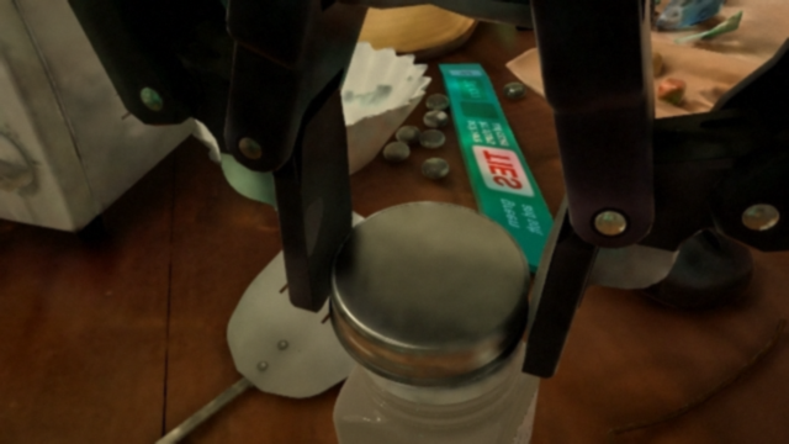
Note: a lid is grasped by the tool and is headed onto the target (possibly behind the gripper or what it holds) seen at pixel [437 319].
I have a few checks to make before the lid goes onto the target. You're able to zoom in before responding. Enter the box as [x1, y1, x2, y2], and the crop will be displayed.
[260, 74, 630, 444]
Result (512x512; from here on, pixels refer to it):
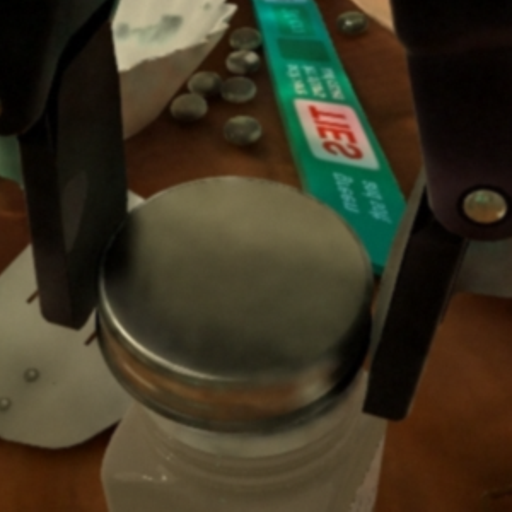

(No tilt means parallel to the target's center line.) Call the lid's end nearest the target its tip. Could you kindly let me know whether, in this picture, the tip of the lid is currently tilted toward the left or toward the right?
The tip is tilted toward the left.

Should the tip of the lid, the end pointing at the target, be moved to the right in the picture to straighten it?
Yes

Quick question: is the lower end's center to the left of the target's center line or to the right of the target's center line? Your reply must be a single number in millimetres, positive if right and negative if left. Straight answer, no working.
-1.9

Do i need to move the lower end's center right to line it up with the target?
yes

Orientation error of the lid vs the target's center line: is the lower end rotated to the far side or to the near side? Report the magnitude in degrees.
6° to the far side

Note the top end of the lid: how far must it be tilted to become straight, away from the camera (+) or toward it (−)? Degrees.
6°
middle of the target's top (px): [245, 339]
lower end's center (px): [232, 312]
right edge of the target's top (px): [364, 336]
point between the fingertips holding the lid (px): [228, 333]
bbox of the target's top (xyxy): [128, 263, 362, 436]
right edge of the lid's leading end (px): [370, 312]
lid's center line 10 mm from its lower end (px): [233, 272]
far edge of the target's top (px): [241, 261]
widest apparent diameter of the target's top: 234 px
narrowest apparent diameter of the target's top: 172 px
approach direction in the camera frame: [0.07, 0.79, 0.61]
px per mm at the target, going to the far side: 4.5
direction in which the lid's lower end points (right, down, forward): [0.02, 0.72, 0.70]
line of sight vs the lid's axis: 39°
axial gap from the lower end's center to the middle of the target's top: 5.9 mm
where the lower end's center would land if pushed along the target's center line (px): [233, 337]
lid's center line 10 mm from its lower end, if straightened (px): [230, 267]
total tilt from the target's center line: 7°
